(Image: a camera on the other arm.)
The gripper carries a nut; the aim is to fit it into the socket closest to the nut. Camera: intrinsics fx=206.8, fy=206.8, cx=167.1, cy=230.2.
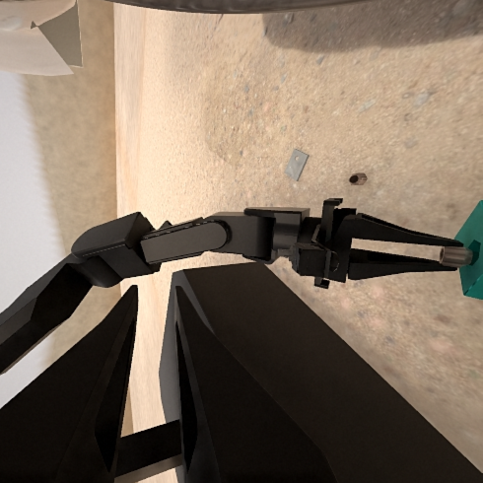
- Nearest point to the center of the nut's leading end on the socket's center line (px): (470, 253)
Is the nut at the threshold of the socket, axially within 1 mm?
Yes
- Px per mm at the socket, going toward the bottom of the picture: 1.1
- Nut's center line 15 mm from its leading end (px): (442, 254)
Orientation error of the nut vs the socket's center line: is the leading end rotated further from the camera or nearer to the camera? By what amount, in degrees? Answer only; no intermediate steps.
Nearer, 5°
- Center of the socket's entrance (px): (471, 254)
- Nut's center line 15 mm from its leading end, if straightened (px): (443, 253)
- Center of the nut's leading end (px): (470, 257)
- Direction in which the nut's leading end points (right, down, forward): [0.69, 0.12, -0.71]
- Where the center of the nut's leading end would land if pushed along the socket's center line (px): (471, 257)
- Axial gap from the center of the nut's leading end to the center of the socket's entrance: 0.8 mm
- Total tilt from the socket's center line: 7°
